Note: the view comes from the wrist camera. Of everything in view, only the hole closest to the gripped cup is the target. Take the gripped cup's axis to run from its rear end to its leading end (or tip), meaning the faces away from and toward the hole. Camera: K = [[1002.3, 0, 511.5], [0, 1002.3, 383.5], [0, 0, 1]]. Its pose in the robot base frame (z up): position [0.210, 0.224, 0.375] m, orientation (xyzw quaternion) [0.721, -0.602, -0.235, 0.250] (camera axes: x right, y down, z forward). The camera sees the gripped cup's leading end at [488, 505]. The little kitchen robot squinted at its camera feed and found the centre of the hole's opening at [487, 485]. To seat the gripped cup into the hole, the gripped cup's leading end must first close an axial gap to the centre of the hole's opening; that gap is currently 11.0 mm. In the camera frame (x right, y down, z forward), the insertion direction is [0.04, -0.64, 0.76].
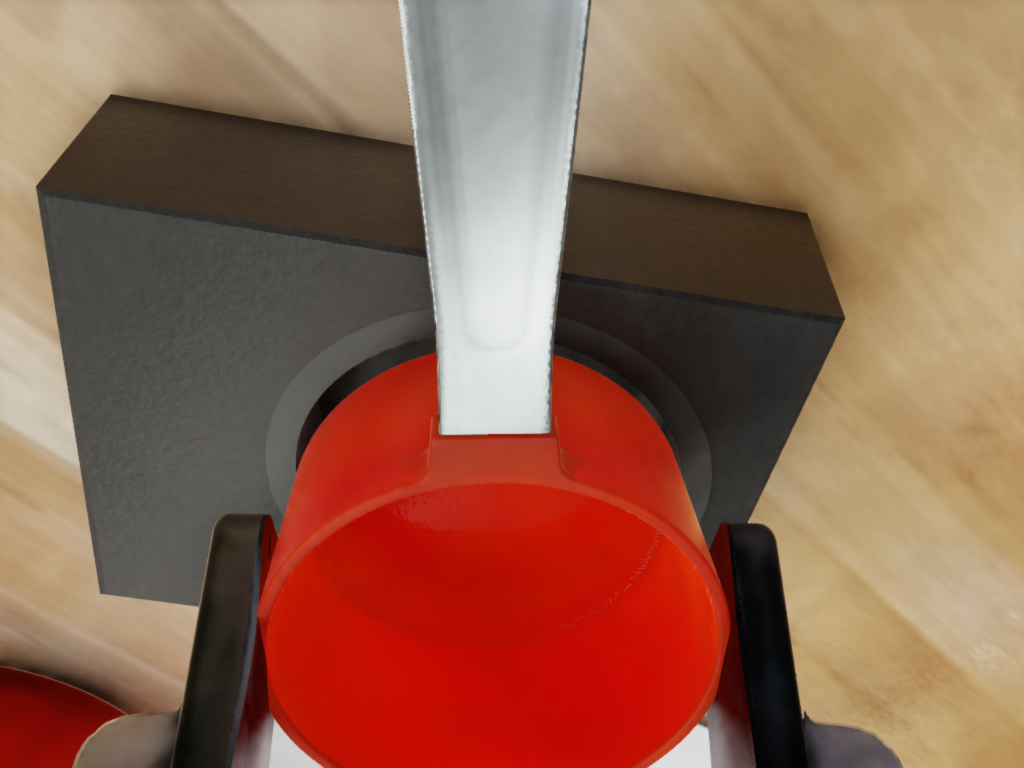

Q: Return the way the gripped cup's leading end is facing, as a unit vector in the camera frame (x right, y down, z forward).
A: [-0.04, -0.53, 0.85]
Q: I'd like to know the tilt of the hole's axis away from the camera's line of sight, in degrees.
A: 46 degrees
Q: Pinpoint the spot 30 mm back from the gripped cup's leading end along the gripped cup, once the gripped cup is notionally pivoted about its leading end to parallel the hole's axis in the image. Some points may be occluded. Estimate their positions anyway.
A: [475, 669]
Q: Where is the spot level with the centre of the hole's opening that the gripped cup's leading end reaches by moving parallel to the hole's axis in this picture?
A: [492, 456]
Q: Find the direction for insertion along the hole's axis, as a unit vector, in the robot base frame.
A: [0.00, 0.00, -1.00]
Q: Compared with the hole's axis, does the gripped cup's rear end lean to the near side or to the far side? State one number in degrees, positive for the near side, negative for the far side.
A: 9
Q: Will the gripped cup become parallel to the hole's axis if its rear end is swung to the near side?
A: no
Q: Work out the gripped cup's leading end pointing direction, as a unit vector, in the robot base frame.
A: [-0.16, 0.06, -0.99]
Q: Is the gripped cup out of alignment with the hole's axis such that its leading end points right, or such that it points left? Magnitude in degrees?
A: left, 4 degrees
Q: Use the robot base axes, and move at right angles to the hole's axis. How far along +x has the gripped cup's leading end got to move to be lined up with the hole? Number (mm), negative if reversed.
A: -7.0
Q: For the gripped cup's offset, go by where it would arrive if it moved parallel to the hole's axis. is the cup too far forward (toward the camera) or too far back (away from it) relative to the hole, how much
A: too far forward, 7.0 mm
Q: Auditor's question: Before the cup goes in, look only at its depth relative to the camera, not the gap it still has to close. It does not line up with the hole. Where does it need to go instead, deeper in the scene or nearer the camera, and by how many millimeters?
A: Deeper in the scene, 7.0 mm
